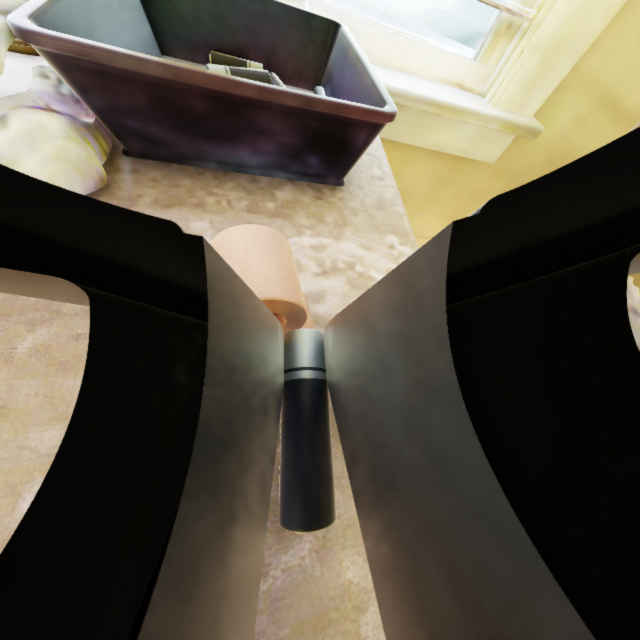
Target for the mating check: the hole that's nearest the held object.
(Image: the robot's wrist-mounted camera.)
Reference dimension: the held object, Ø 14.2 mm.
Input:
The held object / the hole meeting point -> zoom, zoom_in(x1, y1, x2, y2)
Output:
zoom_in(170, 230, 430, 490)
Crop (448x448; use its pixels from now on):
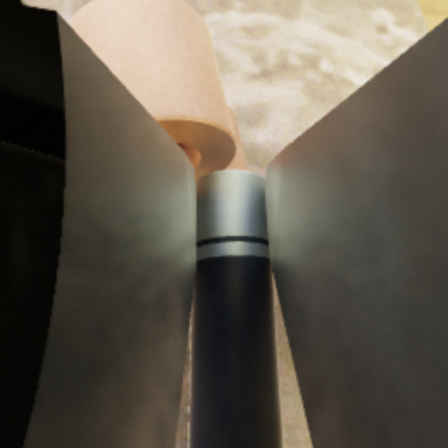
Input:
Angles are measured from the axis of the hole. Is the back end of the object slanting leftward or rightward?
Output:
It slants leftward.
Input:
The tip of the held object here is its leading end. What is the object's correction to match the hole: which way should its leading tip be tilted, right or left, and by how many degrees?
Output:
Left, 10.6 degrees
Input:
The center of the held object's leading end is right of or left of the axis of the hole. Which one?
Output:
Right
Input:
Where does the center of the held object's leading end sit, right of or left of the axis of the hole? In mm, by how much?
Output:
12.7 mm right
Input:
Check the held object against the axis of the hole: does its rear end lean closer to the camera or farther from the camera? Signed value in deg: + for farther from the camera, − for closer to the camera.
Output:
1.4
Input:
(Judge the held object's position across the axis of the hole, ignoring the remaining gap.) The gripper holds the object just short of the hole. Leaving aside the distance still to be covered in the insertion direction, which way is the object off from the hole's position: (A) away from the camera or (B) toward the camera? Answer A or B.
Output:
A
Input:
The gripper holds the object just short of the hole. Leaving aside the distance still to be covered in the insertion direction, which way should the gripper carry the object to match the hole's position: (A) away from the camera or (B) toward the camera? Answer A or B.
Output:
B
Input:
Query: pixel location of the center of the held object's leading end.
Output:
(230, 177)
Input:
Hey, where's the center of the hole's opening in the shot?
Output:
(158, 163)
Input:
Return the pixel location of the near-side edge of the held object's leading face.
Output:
(230, 162)
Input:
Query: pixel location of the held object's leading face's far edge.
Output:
(230, 190)
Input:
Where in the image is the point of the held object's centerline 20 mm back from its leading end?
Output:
(233, 285)
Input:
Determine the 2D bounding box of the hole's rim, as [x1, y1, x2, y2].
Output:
[113, 142, 200, 182]
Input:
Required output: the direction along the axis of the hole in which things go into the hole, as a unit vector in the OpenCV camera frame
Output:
[-0.23, -0.87, 0.43]
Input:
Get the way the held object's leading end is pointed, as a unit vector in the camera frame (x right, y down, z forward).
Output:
[-0.05, -0.90, 0.43]
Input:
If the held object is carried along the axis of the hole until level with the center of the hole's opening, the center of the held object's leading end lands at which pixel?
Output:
(227, 161)
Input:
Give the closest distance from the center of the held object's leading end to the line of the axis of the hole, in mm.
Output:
13.5
